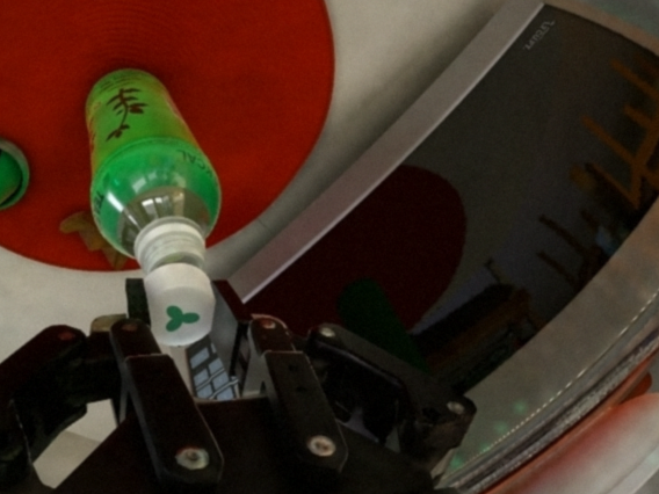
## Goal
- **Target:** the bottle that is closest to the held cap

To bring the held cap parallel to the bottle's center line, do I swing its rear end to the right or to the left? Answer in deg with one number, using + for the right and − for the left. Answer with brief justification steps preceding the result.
Leading end at (174, 293)
10 mm back along its center line: (178, 308)
If it were straight, that would be at (179, 311)
The difference has a component of 0.5 px to the left
At about 2.54 px/mm, that's 0.5 / 2.54 = 0.2 mm
Its rear end leans asin(0.2 / 10) = 1° that way, so its leading end points to the right
Answer: 1
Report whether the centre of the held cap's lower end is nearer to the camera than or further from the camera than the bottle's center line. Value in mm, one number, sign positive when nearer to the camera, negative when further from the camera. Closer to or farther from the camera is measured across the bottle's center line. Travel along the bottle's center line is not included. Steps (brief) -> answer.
Leading end at (174, 293), bottle at (177, 275)
Gap along the axis ≈ 7.8 mm
Pushed straight on, it lands at (171, 280)
Its miss has a component of 3.3 px further from the camera
Scale that way ≈ 1.69 px/mm
Offset = 3.3 / 1.69 = 2.0 mm
Answer: -2.0
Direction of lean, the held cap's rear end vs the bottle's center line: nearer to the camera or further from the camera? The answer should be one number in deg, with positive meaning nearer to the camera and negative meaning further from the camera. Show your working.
If it were straight, the held cap would be seen about 46° from end-on
It's seen about 37° from end-on
Its rear end leans 46 - 37 = 9° nearer to the camera, so its leading end points further from the camera
Answer: 9
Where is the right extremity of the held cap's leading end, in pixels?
(210, 283)
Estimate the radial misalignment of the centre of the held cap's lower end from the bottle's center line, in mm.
3.7
